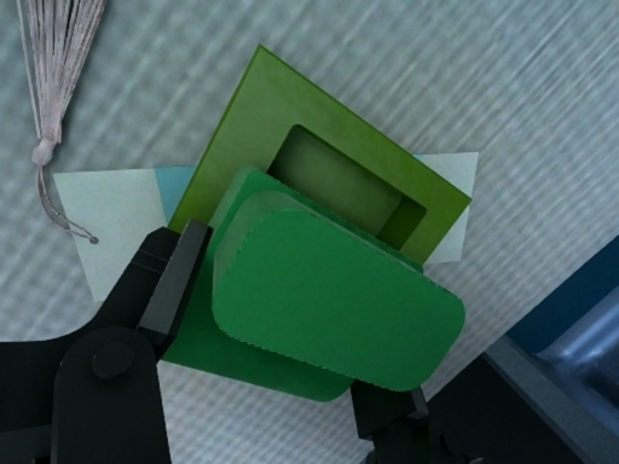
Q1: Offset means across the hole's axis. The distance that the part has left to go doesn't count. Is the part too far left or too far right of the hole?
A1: left
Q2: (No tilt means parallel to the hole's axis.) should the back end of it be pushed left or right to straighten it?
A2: left
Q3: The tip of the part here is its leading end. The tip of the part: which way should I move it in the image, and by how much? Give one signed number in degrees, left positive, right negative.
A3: -8°
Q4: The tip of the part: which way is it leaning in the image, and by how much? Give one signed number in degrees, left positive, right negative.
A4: 8°
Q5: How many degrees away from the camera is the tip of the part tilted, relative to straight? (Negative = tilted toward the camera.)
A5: 2°
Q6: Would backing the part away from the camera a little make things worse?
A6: Yes
